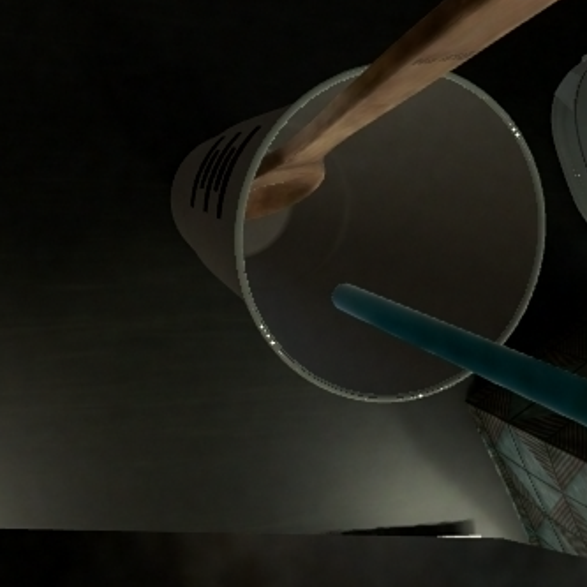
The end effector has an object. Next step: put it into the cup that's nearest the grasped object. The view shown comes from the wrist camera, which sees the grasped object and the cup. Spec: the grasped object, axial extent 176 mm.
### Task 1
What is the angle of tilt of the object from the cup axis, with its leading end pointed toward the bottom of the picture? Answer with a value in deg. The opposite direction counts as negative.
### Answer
-1
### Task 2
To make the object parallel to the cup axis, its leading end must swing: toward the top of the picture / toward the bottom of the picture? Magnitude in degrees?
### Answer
Down, 1°
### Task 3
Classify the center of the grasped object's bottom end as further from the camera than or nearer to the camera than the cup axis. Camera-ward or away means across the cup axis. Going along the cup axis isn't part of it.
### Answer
Nearer
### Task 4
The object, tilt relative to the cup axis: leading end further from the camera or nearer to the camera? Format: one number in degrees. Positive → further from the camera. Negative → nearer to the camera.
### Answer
-1
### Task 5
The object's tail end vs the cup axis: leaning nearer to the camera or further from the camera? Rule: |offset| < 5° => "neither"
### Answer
neither
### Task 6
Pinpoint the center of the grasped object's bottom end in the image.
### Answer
(343, 296)
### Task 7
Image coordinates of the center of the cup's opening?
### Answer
(403, 233)
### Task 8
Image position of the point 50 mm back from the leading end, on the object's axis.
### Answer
(436, 336)
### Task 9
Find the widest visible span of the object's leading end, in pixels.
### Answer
27 px
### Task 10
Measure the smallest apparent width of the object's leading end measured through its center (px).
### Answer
24 px
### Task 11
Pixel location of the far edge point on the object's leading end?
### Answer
(354, 299)
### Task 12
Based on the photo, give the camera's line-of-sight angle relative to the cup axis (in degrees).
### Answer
28°
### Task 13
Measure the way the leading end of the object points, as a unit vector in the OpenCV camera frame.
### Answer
[-0.41, -0.04, 0.91]
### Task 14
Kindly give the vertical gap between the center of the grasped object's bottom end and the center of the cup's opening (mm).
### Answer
9.7 mm
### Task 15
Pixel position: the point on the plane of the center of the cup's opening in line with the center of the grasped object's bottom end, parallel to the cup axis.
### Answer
(329, 290)
